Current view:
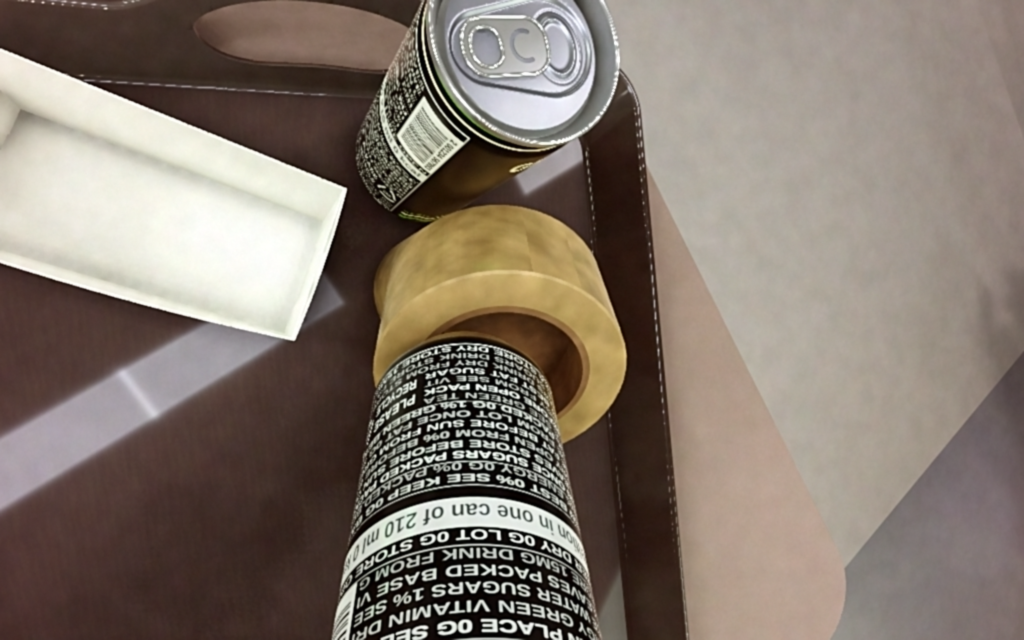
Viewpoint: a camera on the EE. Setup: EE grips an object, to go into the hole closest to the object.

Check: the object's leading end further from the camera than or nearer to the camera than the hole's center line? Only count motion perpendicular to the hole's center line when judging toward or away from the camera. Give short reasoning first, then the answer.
Leading end at (463, 386), hole at (501, 377)
Gap along the axis ≈ 10.2 mm
Pushed straight in, it lands at (463, 364)
Its miss has a component of 15.2 px nearer to the camera
Scale that way ≈ 2.26 px/mm
Offset = 15.2 / 2.26 = 6.7 mm
Final answer: Nearer
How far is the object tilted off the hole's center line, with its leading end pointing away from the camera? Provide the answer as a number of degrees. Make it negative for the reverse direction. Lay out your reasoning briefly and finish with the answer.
If it were straight, the object would be seen about 44° from end-on
It's seen about 41° from end-on
Its rear end leans 44 - 41 = 3° nearer to the camera, so its leading end points further from the camera
Final answer: +3
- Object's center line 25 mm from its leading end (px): (464, 446)
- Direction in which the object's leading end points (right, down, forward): [-0.08, -0.57, 0.82]
